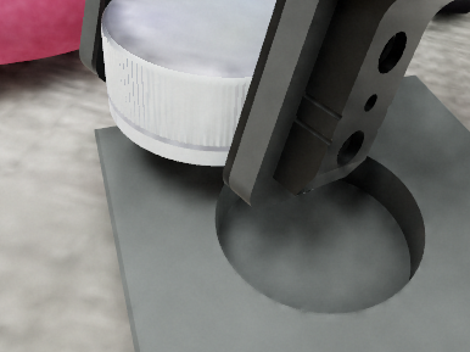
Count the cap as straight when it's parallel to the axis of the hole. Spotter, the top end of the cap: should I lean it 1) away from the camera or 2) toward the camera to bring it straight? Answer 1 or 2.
2
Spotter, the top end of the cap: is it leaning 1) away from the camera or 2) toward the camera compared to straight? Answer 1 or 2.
1
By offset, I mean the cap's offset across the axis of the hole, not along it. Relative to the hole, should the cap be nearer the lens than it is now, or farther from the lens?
Nearer
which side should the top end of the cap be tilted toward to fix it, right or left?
left
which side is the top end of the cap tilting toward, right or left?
right
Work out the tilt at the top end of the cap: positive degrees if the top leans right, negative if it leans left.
+2°
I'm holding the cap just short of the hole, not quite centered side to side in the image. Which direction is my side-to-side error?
Leftward.
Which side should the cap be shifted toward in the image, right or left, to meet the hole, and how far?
Right, 22.7 mm
